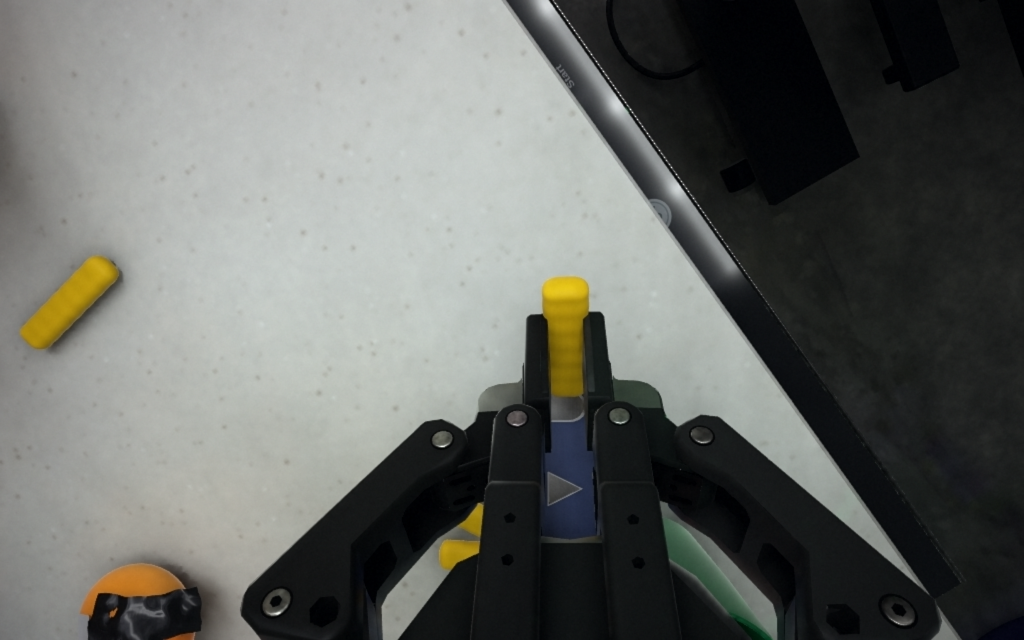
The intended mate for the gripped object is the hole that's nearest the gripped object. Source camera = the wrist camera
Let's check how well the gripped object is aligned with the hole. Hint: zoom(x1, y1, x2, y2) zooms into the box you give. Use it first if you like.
zoom(430, 260, 650, 480)
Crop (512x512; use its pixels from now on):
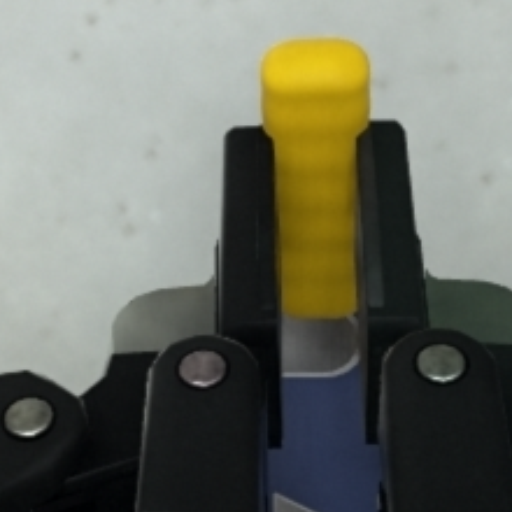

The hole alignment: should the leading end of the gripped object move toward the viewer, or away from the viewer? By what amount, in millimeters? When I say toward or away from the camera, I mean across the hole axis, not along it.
away, 2.2 mm

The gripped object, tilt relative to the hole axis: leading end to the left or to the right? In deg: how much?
right, 0.8°

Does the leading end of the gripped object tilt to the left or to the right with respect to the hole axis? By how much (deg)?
right, 0.8°
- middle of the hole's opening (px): x=298, y=339
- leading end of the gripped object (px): x=318, y=304
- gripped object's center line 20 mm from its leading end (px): x=317, y=202
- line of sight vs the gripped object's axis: 42.7°
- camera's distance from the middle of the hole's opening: 21.7 cm
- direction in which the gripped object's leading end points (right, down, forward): [0.07, 0.76, 0.65]
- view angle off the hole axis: 41.6°
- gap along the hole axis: 10.1 mm
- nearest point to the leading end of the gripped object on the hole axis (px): x=297, y=292
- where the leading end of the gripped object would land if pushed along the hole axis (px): x=318, y=350
